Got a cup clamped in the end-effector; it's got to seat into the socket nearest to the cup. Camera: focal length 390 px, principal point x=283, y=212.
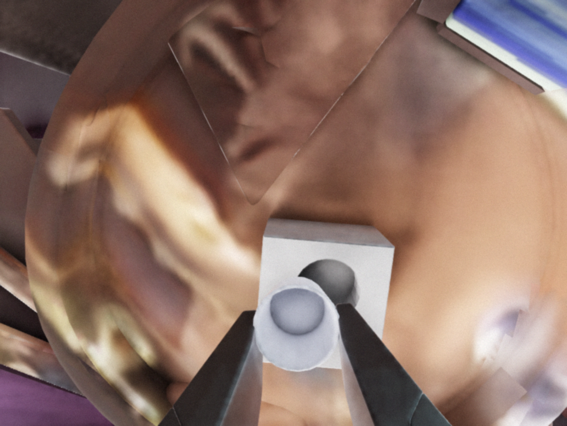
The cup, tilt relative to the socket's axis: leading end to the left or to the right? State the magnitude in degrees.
0°
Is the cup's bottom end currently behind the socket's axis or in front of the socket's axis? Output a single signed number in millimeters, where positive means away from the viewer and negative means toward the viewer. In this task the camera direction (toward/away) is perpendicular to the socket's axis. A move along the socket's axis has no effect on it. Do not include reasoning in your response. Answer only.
-1.7
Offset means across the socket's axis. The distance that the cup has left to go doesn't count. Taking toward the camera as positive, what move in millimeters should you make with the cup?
-1.7 mm
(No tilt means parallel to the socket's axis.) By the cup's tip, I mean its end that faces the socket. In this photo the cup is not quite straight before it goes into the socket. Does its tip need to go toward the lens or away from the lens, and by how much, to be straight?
Toward the lens, 8°
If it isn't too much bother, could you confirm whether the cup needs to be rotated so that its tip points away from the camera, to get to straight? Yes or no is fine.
No
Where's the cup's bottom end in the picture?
x=297, y=306
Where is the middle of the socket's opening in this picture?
x=327, y=290
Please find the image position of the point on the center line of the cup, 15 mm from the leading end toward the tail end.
x=296, y=322
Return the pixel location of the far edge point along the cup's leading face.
x=301, y=336
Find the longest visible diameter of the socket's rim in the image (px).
67 px
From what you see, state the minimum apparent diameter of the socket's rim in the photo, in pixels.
63 px
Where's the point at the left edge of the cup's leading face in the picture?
x=266, y=310
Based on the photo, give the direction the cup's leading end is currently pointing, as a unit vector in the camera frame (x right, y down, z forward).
[0.04, -0.04, 1.00]
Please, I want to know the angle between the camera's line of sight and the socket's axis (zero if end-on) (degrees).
22°
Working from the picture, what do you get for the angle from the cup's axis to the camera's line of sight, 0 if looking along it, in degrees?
16°
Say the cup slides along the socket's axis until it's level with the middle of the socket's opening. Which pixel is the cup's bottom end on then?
x=296, y=290
